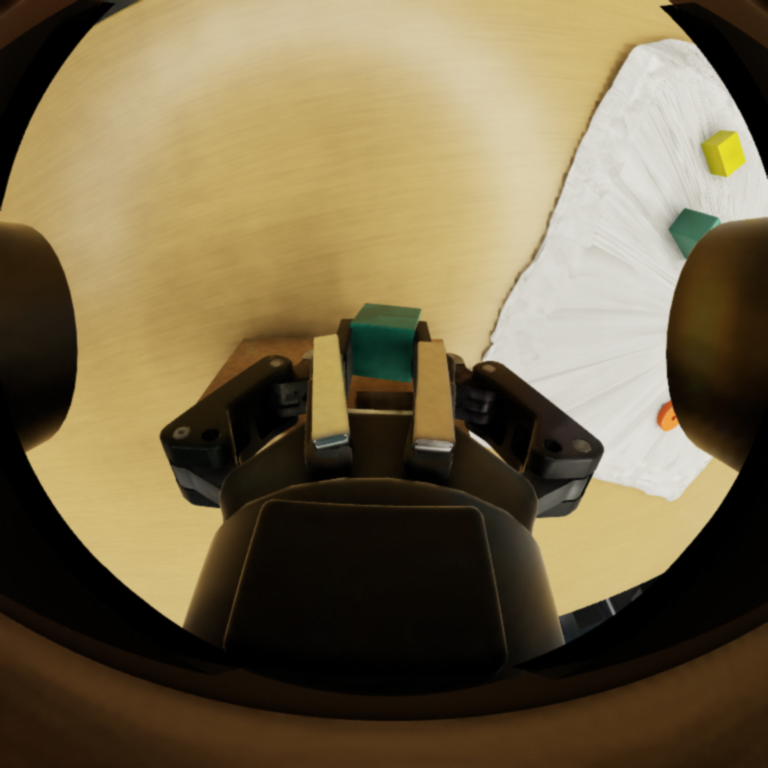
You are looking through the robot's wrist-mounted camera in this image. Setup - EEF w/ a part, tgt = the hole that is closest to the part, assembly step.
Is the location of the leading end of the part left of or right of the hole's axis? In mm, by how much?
0 mm
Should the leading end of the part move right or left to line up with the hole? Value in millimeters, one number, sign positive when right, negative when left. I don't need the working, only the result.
0
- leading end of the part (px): (386, 365)
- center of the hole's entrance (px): (384, 406)
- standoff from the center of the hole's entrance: 16 mm
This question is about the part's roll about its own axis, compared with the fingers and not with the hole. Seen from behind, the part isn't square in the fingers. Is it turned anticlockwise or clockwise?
clockwise
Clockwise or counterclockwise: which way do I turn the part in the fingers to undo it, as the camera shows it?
counterclockwise
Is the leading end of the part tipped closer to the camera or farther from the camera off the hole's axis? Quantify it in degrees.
1° farther
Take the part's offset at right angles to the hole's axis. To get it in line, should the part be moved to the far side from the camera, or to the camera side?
To the camera side, 13 mm.
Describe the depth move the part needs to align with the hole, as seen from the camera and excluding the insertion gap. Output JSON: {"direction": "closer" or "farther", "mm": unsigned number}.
{"direction": "closer", "mm": 13}
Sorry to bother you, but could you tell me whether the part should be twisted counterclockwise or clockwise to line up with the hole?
Counterclockwise
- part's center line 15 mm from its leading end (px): (386, 338)
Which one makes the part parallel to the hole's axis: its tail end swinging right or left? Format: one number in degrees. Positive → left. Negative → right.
+1
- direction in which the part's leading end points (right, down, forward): [-0.02, 0.84, 0.53]
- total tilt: 2°
